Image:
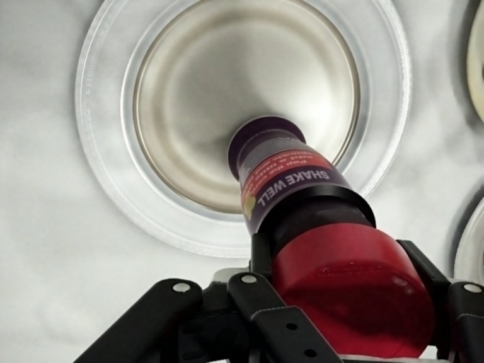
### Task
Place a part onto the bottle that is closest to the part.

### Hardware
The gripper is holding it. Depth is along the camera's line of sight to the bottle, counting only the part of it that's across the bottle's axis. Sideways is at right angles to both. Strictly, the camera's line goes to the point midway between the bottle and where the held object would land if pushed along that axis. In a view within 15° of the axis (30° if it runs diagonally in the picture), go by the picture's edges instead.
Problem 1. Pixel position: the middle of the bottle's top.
(325, 257)
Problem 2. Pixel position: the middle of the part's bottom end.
(338, 284)
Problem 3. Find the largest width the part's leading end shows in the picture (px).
146 px
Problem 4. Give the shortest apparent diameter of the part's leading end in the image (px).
115 px
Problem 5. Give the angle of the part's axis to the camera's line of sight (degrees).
39.7 degrees
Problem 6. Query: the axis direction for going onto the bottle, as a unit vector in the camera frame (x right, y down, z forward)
[-0.15, -0.43, 0.89]
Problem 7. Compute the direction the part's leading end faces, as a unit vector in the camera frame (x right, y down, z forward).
[0.03, -0.42, 0.91]
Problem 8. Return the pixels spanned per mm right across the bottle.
2.7
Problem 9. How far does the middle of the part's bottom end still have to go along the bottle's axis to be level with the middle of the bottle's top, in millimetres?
15.1 mm
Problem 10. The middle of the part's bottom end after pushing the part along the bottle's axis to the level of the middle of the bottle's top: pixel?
(324, 258)
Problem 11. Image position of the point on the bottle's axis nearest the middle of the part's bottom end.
(340, 283)
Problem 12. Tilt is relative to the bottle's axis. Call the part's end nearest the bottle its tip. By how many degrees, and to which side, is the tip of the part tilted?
8.9° to the right
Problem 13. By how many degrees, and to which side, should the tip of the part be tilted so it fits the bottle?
8.9° to the left
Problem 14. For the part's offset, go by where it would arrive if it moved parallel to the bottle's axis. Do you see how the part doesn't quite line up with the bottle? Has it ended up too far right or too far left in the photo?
It's ended up too far left.
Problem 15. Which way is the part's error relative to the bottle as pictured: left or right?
Left
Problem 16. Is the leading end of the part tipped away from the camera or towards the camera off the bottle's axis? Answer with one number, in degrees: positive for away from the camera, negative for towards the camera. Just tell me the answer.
5.8
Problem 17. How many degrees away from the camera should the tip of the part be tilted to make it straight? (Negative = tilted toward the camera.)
-5.8°
